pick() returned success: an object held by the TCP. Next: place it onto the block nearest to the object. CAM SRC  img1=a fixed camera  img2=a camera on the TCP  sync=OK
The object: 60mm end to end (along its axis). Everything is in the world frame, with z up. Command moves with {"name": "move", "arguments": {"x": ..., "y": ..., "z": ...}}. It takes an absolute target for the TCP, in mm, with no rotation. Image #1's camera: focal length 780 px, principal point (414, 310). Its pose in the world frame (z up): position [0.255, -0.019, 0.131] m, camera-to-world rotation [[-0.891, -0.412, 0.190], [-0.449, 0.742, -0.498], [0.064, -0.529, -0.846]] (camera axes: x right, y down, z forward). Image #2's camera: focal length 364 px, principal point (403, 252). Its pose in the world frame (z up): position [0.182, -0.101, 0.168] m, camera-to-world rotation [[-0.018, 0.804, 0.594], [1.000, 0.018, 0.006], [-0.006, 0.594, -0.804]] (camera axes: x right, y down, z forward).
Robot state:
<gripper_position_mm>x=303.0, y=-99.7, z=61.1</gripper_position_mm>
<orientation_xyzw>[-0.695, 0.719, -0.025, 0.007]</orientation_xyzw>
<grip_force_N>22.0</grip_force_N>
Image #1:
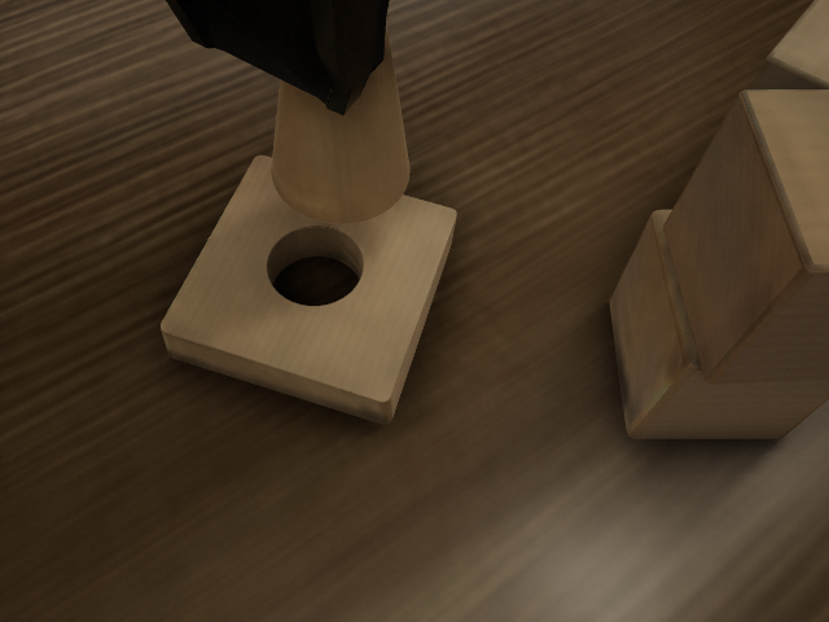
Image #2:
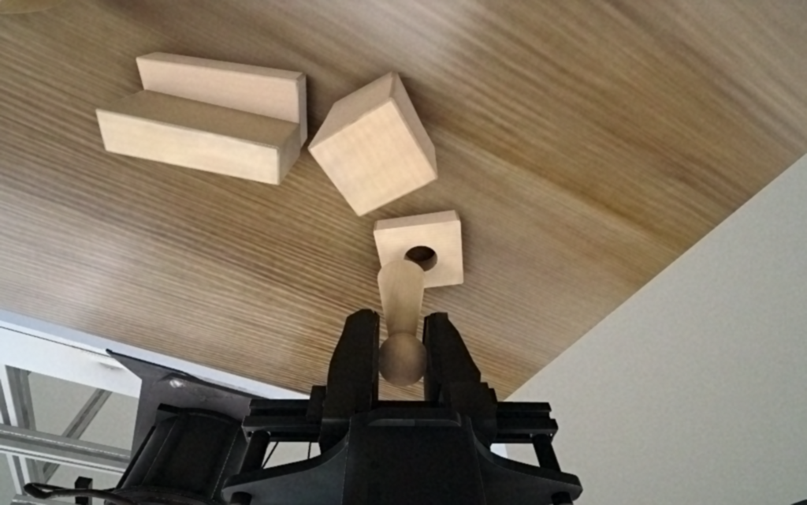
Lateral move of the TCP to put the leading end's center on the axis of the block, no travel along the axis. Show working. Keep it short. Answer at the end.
Now at x=303.0, y=-99.7, z=61.1
Move by x=-0.4, y=10.6, z=0.0
x: 303.0 - 0.4 = 302.6
y: -99.7 + 10.6 = -89.1
z: 61.1 + 0.0 = 61.1
So: {"name": "move", "arguments": {"x": 302.6, "y": -89.1, "z": 61.1}}
